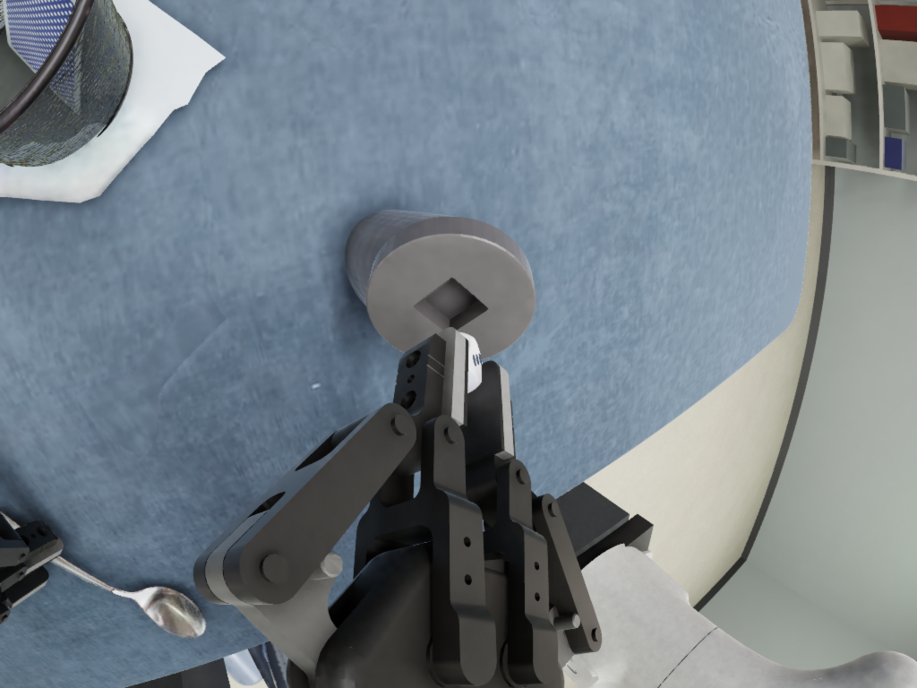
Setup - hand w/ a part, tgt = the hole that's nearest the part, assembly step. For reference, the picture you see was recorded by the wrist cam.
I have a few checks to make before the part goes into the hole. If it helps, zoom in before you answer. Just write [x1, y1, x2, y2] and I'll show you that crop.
[380, 230, 540, 390]
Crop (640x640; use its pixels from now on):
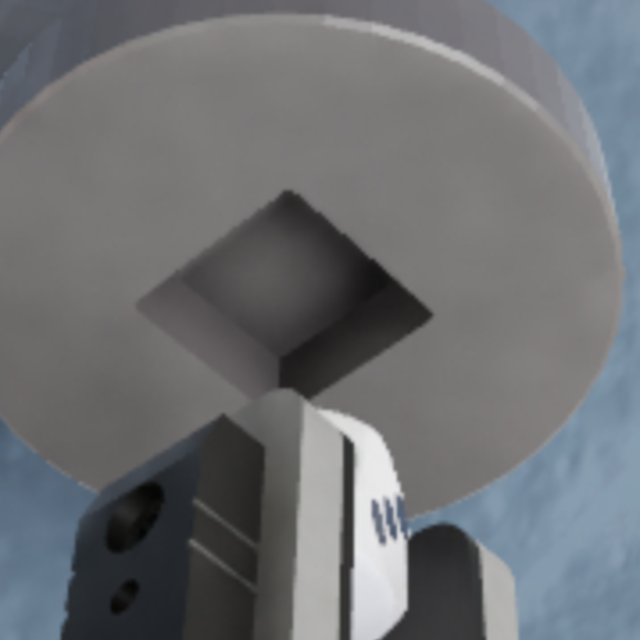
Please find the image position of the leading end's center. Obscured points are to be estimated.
(303, 469)
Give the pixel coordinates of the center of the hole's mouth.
(283, 310)
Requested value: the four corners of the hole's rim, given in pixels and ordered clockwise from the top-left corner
(130, 305), (290, 186), (436, 315), (278, 421)
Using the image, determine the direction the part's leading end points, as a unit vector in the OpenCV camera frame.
[0.01, -0.72, 0.70]
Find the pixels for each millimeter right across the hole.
9.7
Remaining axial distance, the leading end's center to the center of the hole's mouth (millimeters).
25 mm
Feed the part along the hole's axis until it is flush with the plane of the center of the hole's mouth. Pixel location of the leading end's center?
(303, 291)
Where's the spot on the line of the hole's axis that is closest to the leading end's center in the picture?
(281, 488)
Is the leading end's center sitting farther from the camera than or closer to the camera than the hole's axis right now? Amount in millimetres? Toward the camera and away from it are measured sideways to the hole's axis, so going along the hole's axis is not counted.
Closer, 3 mm
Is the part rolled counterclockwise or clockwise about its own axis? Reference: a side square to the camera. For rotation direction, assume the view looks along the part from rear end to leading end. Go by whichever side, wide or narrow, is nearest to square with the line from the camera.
Counterclockwise
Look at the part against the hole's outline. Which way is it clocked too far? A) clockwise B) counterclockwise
A
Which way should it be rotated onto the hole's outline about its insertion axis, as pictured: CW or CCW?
CCW
